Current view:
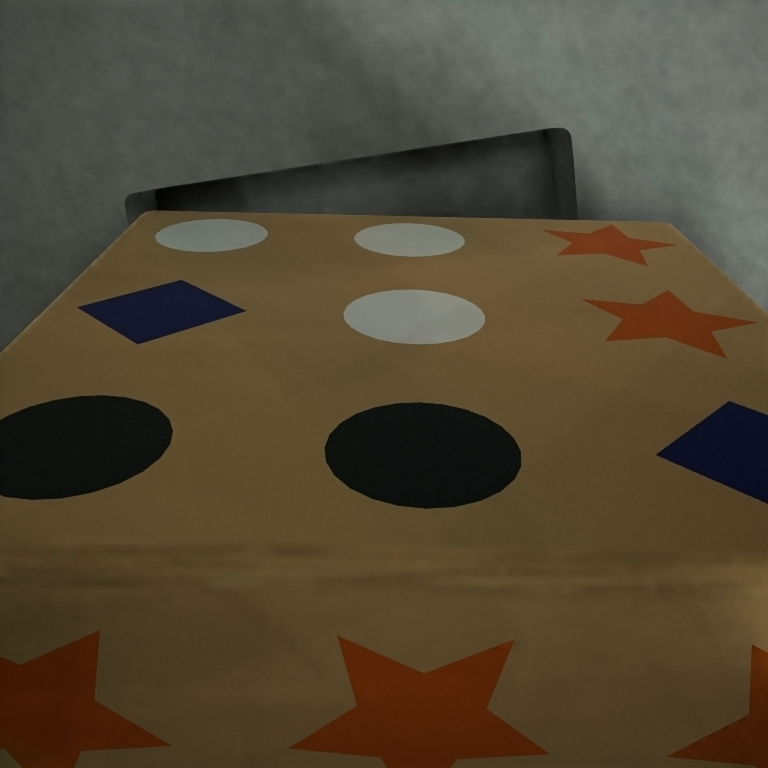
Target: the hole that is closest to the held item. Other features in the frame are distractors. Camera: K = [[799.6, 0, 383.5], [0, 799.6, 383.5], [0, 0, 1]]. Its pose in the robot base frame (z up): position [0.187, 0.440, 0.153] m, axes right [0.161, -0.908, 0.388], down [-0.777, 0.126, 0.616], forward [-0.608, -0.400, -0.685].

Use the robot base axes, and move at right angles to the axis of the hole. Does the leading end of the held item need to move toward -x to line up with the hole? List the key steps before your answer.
Move to the right ≈ -2.7 mm, along [0.19, -0.91, 0.37]
Move away from the viewer ≈ -3.0 mm, along [-0.92, -0.03, 0.38]
x: -2.7 × 0.19 + -3.0 × -0.92 = 2.2 mm
Final answer: no
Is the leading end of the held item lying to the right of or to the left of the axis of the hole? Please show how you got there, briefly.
Leading end at (399, 440), hole at (377, 374)
Gap along the axis ≈ 18.0 mm
Pushed straight in, it lands at (396, 393)
Its miss has a component of 18.9 px to the right
Scale that way ≈ 6.87 px/mm
Offset = 18.9 / 6.87 = 2.8 mm
Final answer: right
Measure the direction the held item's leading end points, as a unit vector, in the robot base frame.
[-0.18, -0.42, -0.89]
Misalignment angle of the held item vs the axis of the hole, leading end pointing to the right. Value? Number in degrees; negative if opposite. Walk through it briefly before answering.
Leading end at (399, 440)
30 mm back along its center line: (402, 612)
If it were straight, that would be at (408, 568)
The difference has a component of 6.4 px to the left
At about 11.07 px/mm, that's 6.4 / 11.07 = 0.6 mm
Its back end leans asin(0.6 / 30) = 1° that way, so its leading end points to the right
Final answer: 1
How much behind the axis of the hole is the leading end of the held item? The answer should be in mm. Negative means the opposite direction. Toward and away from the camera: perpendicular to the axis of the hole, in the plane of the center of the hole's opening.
3.0
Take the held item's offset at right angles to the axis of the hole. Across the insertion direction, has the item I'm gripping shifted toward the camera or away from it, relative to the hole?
It has shifted away from the camera.
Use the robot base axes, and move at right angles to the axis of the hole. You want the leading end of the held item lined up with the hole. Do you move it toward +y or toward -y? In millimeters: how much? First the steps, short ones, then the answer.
Move to the right ≈ -2.7 mm, along [0.19, -0.91, 0.37]
Move away from the viewer ≈ -3.0 mm, along [-0.92, -0.03, 0.38]
y: -2.7 × -0.91 + -3.0 × -0.03 = 2.5 mm
Final answer: +y, 2.5 mm
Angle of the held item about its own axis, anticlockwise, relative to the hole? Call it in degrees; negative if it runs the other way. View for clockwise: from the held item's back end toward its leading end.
-10
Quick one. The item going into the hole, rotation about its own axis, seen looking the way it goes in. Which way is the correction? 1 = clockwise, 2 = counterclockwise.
2
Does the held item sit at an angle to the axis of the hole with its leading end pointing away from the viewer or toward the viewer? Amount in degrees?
toward, 9°
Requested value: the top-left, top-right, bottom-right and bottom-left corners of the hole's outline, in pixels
(120, 194), (571, 124), (600, 531), (216, 582)
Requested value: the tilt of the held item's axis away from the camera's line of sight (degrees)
32°
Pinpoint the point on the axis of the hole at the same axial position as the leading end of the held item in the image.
(377, 418)
